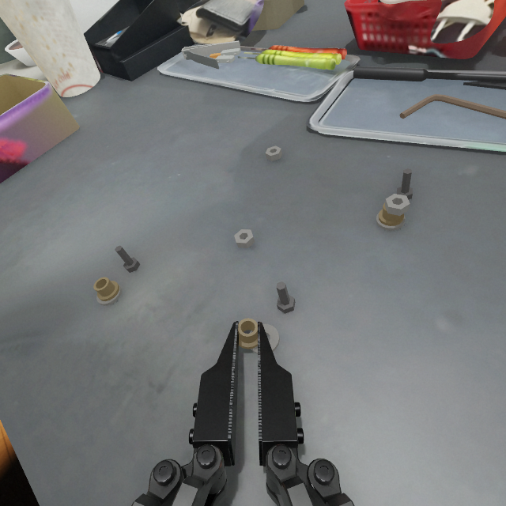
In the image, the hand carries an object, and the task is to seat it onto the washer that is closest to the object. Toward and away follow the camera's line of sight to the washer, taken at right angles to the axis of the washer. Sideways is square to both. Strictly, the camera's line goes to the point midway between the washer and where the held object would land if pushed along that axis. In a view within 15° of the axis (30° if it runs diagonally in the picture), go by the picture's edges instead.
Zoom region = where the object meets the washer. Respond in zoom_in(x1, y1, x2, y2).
zoom_in(200, 280, 300, 380)
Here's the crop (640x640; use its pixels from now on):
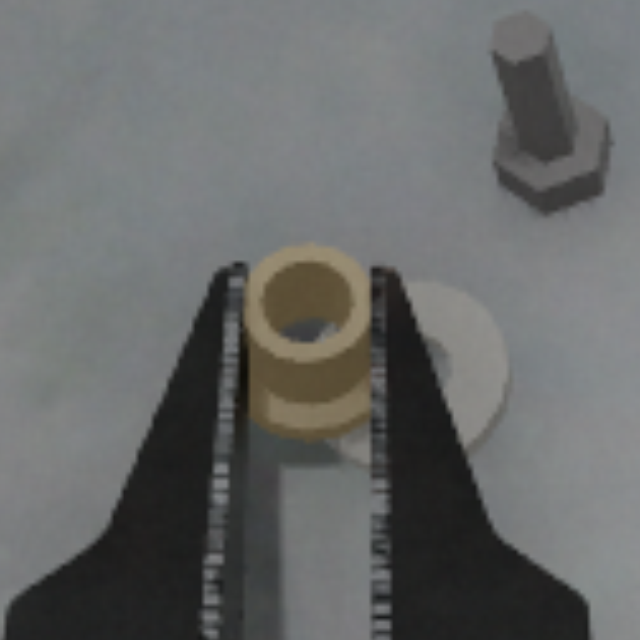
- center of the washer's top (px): (406, 372)
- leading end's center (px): (312, 358)
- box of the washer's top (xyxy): [307, 280, 507, 468]
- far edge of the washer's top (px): (365, 291)
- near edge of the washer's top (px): (450, 457)
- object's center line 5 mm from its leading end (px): (309, 327)
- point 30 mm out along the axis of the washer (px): (317, 178)
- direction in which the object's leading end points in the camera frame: [0.03, 0.66, 0.75]
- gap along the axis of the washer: 2 mm
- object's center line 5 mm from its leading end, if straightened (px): (296, 329)
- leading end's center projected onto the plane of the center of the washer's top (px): (318, 369)
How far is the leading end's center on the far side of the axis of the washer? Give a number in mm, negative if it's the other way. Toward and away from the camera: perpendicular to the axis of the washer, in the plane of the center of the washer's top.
4
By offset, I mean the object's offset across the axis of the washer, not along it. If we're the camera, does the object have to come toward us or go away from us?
toward us
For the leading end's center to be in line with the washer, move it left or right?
right
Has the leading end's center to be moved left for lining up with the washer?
no
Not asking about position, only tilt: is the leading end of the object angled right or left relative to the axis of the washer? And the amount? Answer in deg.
left, 11 deg
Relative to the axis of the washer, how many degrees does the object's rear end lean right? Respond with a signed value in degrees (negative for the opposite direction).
11
